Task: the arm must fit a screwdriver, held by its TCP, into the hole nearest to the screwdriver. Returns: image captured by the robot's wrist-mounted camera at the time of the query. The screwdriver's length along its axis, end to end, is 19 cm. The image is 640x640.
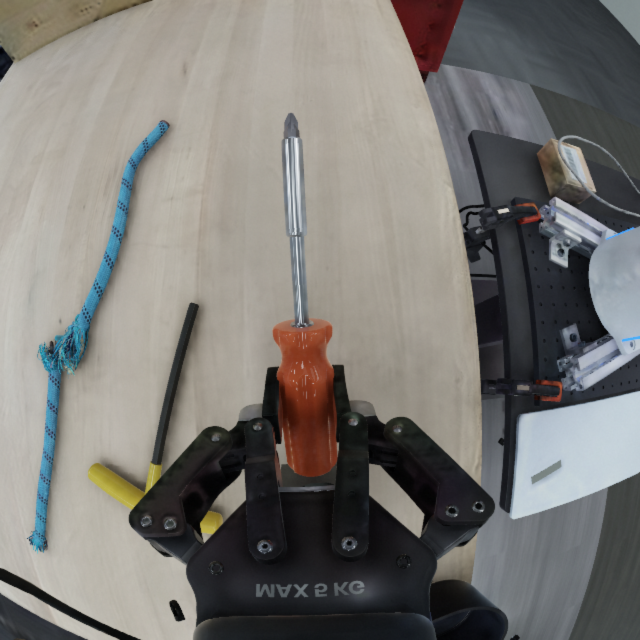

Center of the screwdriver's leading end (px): (312, 464)
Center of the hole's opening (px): (318, 499)
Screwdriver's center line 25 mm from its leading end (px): (309, 429)
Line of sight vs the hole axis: 45°
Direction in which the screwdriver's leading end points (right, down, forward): [0.05, 0.97, 0.24]
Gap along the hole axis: 11 mm
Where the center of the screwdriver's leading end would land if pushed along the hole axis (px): (314, 477)
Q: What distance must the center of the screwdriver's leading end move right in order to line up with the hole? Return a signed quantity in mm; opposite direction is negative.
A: 1
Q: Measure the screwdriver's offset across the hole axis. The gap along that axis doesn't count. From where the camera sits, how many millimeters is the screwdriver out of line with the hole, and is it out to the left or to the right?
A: 1 mm, to the left
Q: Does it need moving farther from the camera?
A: No.
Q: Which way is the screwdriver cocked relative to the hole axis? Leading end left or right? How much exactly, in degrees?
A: 1° left
